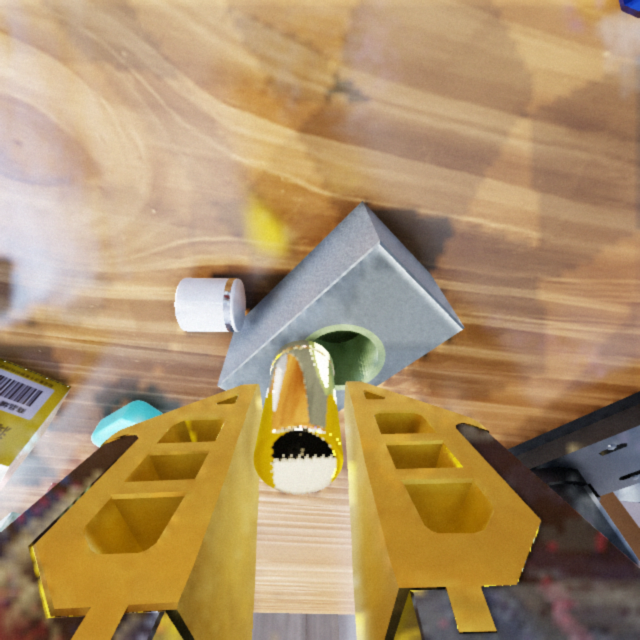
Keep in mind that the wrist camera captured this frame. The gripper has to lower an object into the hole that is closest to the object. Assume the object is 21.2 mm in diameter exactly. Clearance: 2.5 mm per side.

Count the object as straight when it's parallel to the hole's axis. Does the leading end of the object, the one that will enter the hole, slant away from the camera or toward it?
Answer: away
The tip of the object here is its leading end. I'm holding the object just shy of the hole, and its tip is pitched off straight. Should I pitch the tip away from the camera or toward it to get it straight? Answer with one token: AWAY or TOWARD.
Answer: TOWARD
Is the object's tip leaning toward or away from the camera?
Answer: It's leaning away from the camera.
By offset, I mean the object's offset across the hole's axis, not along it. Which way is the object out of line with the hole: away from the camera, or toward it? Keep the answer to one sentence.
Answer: It is out of line toward the camera.
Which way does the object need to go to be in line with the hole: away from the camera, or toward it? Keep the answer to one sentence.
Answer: It needs to go away from the camera.
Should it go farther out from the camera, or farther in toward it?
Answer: Farther out from the camera, 1 mm.
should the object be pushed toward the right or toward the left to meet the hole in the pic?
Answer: toward the right
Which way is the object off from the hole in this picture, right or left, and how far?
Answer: Left, 13 mm
